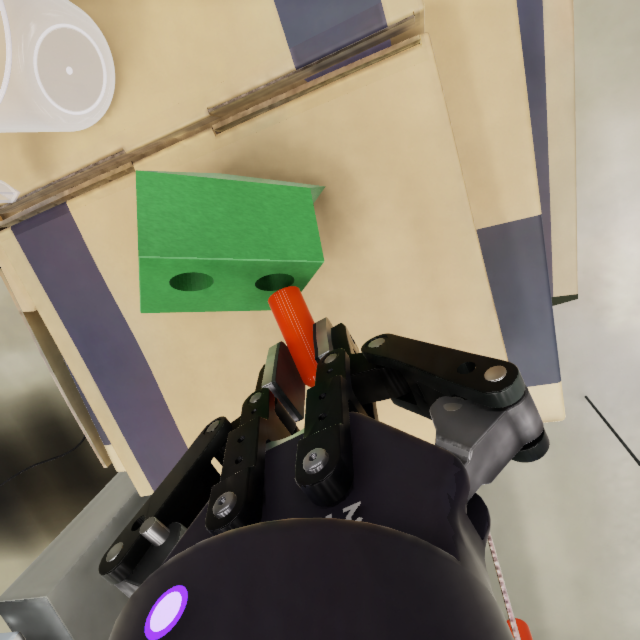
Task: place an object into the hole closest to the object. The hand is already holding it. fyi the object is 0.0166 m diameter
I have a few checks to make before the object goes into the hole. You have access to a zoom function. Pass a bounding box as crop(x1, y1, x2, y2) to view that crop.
crop(170, 230, 350, 410)
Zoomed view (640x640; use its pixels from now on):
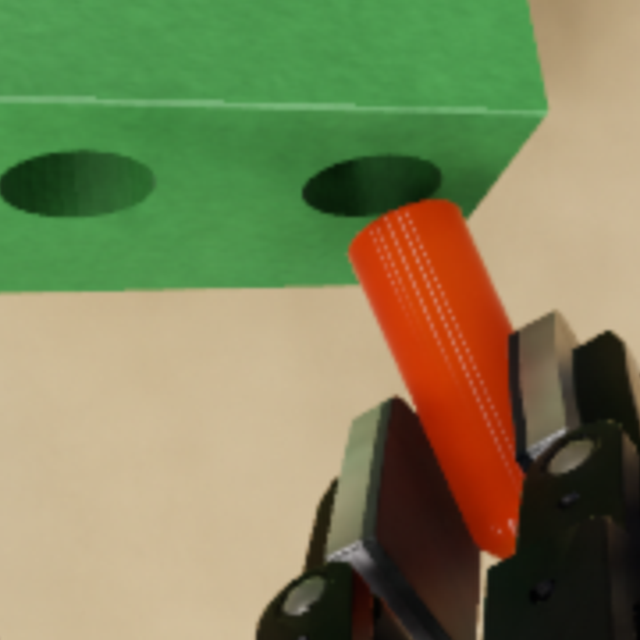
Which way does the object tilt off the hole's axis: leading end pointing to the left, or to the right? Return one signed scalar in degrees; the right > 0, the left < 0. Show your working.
Leading end at (403, 231)
30 mm back along its center line: (489, 424)
If it were straight, that would be at (435, 440)
The difference has a component of 56.0 px to the right
At about 7.66 px/mm, that's 56.0 / 7.66 = 7.3 mm
Its back end leans asin(7.3 / 30) = 14° that way, so its leading end points to the left
Answer: -14
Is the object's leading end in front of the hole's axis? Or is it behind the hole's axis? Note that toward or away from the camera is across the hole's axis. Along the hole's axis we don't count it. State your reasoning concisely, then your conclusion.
Leading end at (403, 231), hole at (373, 187)
Gap along the axis ≈ 6.1 mm
Pushed straight in, it lands at (397, 190)
Its miss has a component of 7.1 px away from the viewer
Scale that way ≈ 3.06 px/mm
Offset = 7.1 / 3.06 = 2.3 mm
Answer: behind
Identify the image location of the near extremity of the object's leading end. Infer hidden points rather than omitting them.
(399, 205)
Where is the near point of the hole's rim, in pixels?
(367, 156)
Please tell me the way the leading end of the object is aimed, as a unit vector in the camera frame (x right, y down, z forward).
[-0.40, -0.86, 0.31]
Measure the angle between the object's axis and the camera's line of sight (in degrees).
67°
